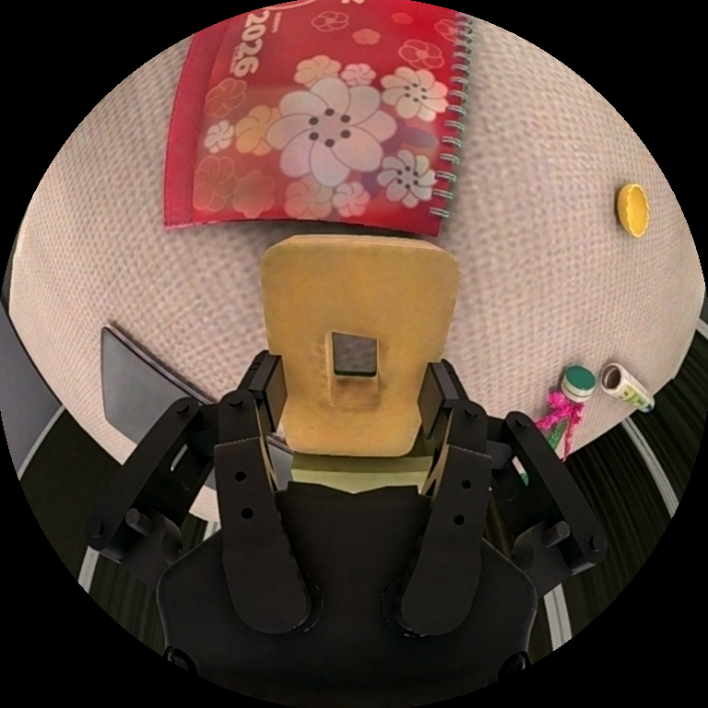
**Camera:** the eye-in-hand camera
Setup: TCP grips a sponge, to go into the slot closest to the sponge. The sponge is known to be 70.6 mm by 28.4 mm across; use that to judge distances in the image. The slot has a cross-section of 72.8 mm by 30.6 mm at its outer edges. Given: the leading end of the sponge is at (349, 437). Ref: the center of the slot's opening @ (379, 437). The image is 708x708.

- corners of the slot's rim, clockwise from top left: (322, 416), (429, 419), (439, 455), (319, 455)
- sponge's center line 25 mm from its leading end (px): (350, 409)
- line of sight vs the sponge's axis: 37 deg
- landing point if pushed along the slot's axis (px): (349, 438)

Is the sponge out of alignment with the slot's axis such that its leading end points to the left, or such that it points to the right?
right

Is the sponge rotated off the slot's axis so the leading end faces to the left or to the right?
right

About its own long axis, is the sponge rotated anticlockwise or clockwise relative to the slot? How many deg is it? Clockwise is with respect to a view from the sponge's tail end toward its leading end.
1 deg clockwise

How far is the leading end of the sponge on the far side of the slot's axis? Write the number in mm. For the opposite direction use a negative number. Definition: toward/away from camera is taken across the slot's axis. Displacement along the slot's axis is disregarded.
-5.1

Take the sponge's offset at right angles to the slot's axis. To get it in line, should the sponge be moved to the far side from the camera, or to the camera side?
To the far side from the camera, 5.1 mm.
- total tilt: 2 deg
